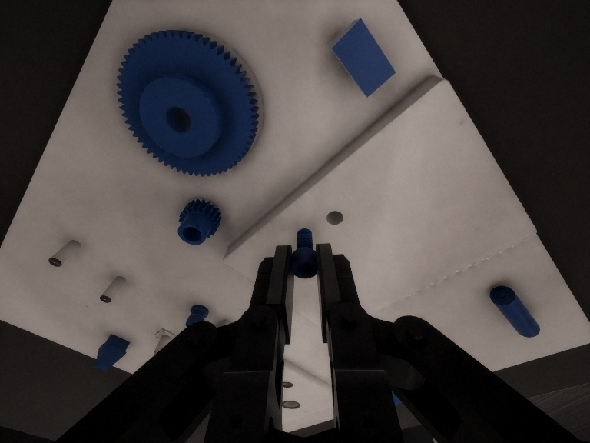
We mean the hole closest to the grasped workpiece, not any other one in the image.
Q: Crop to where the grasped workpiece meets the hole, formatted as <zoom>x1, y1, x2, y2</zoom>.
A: <zoom>240, 180, 370, 310</zoom>
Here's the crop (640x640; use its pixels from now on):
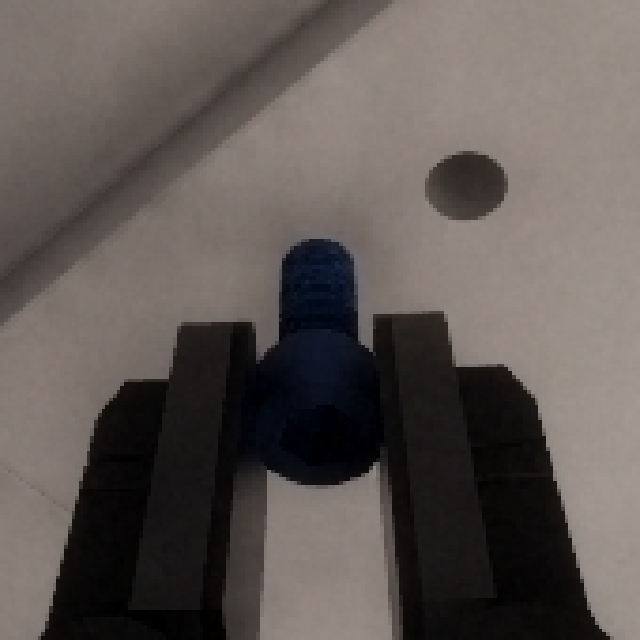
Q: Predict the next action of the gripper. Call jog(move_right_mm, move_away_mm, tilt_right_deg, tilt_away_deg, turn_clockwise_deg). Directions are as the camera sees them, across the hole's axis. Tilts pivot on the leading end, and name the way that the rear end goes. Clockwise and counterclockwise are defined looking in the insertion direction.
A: jog(17.0, -5.5, -1, 4, 0)
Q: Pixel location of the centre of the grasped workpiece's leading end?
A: (317, 267)
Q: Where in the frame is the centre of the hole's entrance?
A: (466, 187)
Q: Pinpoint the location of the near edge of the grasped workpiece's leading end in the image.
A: (315, 235)
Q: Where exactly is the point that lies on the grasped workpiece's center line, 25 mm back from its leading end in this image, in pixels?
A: (315, 412)
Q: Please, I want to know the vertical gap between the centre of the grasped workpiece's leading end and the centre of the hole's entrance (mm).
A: 6.3 mm
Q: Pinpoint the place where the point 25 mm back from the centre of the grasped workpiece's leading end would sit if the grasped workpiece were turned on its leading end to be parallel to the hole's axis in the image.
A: (312, 428)
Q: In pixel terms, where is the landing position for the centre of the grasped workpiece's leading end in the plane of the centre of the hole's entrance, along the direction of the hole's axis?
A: (319, 234)
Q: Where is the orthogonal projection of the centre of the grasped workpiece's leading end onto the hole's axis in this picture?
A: (470, 220)
